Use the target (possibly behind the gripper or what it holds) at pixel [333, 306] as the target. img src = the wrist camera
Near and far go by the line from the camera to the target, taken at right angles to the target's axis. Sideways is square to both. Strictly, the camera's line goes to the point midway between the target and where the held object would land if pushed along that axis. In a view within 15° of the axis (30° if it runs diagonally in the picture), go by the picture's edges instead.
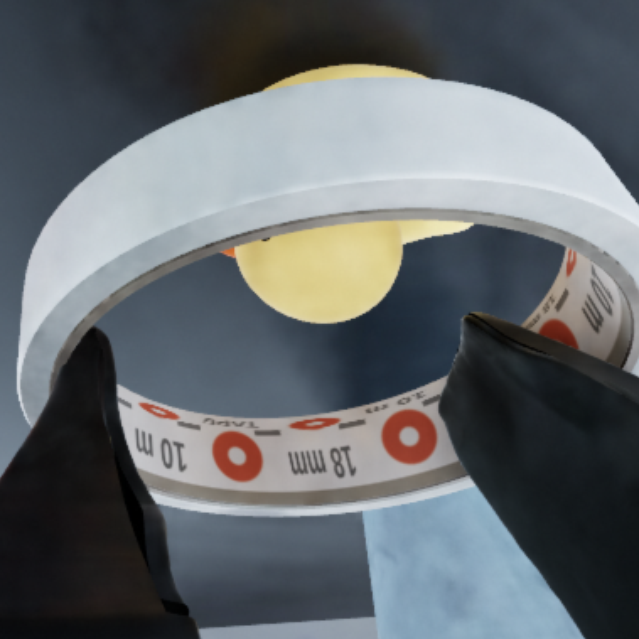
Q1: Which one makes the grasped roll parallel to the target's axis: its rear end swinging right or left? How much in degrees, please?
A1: 0°
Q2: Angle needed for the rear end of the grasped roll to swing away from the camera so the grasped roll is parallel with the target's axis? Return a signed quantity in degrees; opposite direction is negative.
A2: 1
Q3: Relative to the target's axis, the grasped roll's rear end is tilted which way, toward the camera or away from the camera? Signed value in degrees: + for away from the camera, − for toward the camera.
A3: -1
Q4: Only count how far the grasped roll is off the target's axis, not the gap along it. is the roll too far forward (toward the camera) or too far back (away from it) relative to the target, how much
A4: too far forward, 7.4 mm
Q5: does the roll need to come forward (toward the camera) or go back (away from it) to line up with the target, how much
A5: back, 7.4 mm
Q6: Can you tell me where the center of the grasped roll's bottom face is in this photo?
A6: (297, 300)
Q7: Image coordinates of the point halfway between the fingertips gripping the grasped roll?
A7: (280, 367)
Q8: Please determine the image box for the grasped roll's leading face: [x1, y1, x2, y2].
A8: [25, 70, 618, 432]
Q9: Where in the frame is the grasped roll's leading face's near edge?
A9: (234, 91)
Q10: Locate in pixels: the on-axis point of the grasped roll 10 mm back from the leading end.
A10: (310, 353)
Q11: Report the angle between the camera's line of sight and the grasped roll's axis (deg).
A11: 54
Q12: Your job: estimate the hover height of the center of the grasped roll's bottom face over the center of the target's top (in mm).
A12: 2.5
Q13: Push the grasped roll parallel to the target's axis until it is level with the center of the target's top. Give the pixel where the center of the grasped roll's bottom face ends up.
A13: (294, 288)
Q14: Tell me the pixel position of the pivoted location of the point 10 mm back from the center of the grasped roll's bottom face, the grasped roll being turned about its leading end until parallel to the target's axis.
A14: (310, 353)
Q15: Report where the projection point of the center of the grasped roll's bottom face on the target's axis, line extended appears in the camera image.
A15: (337, 318)
